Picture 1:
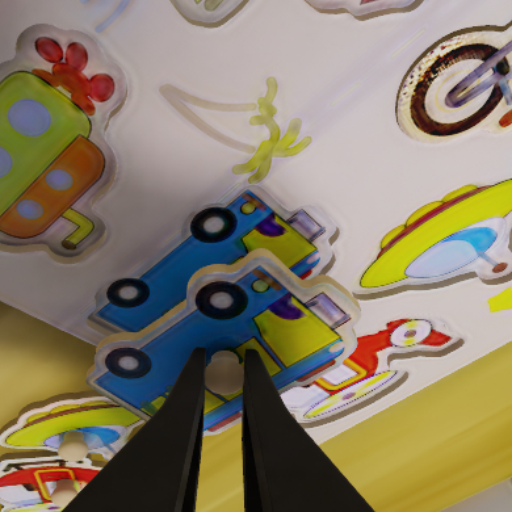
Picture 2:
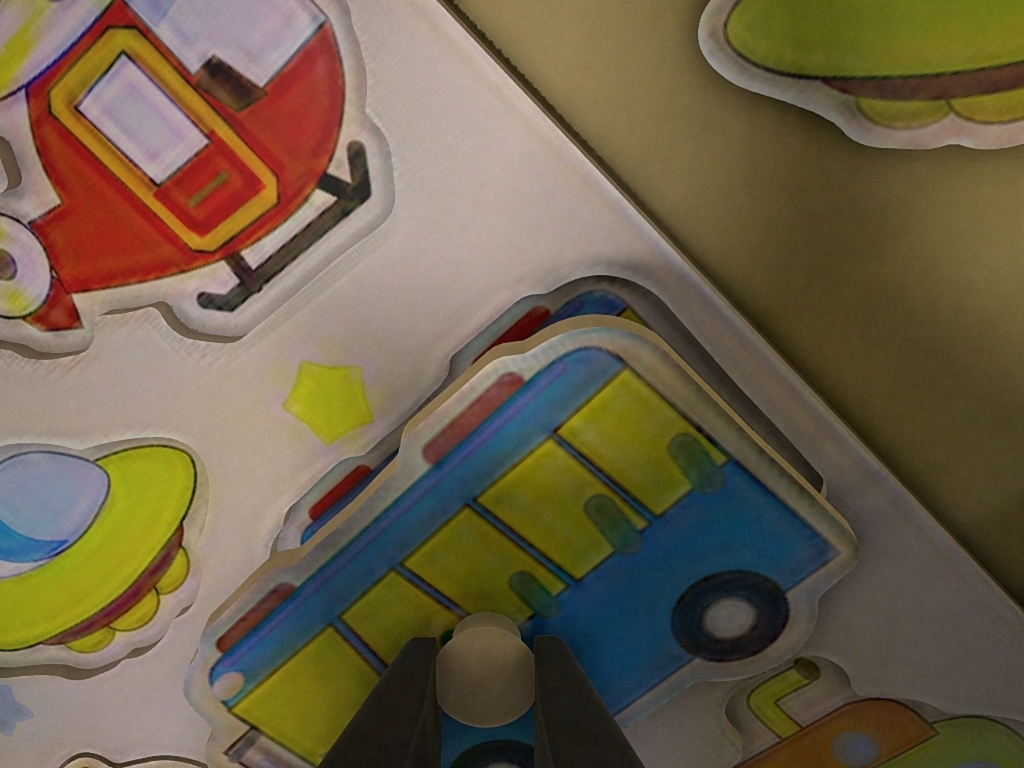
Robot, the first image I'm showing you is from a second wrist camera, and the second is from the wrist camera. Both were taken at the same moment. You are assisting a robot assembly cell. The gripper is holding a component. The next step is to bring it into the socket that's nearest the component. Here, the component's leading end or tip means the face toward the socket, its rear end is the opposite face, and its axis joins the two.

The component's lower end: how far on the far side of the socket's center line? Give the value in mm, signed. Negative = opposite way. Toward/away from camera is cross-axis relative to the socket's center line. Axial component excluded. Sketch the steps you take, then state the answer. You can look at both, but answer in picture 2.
Picture 2: leading end at (491, 628), socket at (512, 547)
Picture 1: leading end at (223, 348), socket at (216, 284)
Let g be the gap along the axis, d the offset away from picture 2's camera, and s the offset to the right in picture 2
s ≈ 0.5 mm
In picture 2 it looks 9.9 mm out along the axis: 0.53 g + 0.85 d = 9.9
In picture 1 it looks 18.7 mm out along the axis: 0.71 g - 0.63 d - 0.3 s = 18.7
Solving: g = 23.7 mm, d = -3.2 mm
Answer: -3.2

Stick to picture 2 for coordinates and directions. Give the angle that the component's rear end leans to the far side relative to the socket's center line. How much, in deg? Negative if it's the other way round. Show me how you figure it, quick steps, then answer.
Leading end at (491, 628)
10 mm back along its center line: (490, 688)
If it were straight, that would be at (474, 681)
The difference has a component of 2.6 px to the far side
At about 7.21 px/mm, that's 2.6 / 7.21 = 0.4 mm
Its rear end leans asin(0.4 / 10) = 2° that way, so its leading end points to the near side
Answer: 2

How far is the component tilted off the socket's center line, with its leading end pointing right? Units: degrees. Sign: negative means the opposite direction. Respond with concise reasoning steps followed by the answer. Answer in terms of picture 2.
Leading end at (491, 628)
10 mm back along its center line: (490, 688)
If it were straight, that would be at (474, 681)
The difference has a component of 16.6 px right
At about 9.05 px/mm, that's 16.6 / 9.05 = 1.8 mm
Its rear end leans asin(1.8 / 10) = 10° that way, so its leading end points left
Answer: -10
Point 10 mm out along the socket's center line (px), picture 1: (221, 307)
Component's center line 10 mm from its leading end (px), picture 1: (222, 374)
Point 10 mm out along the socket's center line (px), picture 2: (500, 585)
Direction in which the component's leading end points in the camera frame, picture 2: [0.00, -0.44, 0.90]
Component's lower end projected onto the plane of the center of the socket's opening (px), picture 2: (521, 530)
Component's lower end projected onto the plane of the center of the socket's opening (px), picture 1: (211, 291)
